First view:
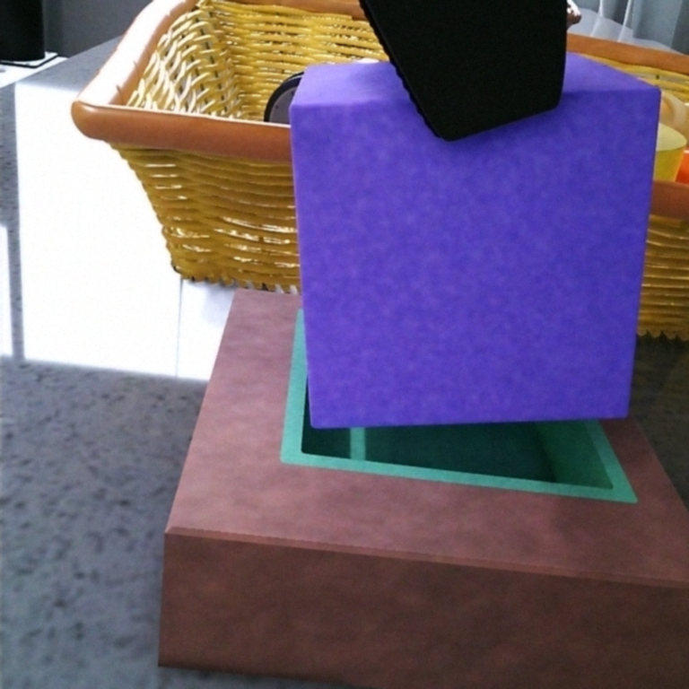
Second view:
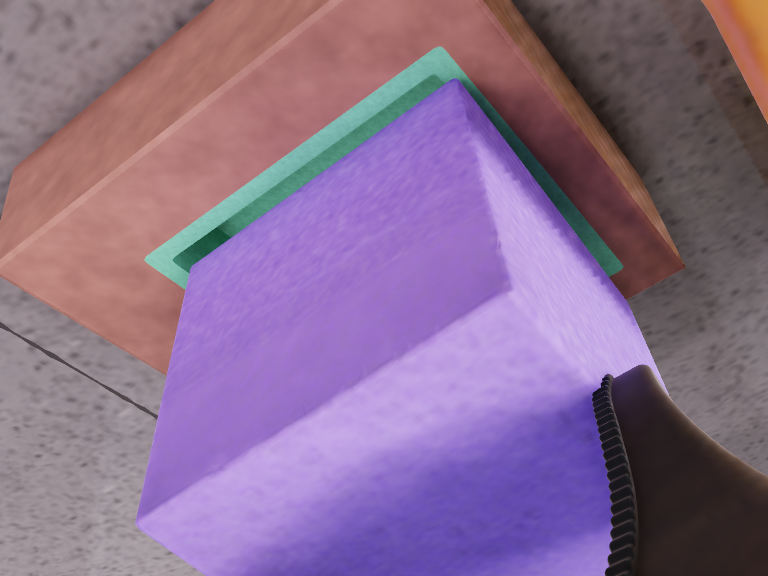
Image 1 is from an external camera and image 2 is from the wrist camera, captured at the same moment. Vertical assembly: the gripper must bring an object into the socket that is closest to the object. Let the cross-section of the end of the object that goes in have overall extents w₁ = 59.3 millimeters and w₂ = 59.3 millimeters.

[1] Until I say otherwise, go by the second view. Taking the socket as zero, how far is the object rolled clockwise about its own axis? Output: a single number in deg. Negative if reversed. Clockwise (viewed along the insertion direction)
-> 1
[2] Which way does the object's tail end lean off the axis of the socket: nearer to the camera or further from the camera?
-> Nearer
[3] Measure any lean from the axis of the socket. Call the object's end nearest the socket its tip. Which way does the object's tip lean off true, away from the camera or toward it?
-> Away
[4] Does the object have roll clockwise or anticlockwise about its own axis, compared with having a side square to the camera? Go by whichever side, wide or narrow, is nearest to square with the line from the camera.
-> Anticlockwise
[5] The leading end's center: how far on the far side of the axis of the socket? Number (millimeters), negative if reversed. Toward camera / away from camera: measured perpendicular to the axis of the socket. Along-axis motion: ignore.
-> 0
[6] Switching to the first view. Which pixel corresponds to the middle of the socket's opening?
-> (443, 391)
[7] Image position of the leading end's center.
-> (452, 358)
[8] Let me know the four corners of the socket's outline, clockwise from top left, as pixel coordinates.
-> (311, 316), (548, 345), (615, 489), (300, 453)
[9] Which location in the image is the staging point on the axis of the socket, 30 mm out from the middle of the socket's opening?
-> (470, 264)
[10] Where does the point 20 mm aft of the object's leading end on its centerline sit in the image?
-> (452, 271)
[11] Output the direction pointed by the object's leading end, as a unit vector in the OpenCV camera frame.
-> [0.05, 0.91, 0.41]
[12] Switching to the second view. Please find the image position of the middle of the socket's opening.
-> (395, 263)
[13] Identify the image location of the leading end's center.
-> (415, 284)
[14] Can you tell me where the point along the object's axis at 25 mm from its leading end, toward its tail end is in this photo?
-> (427, 372)
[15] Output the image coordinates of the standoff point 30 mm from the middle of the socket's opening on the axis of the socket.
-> (418, 386)
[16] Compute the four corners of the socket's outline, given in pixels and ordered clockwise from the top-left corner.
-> (169, 260), (434, 72), (603, 267), (368, 400)
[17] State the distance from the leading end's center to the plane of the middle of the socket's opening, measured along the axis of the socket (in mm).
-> 7
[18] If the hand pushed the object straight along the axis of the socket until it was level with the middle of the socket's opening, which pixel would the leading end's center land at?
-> (410, 259)
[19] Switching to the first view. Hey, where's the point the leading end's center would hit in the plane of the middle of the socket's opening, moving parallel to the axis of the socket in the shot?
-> (446, 385)
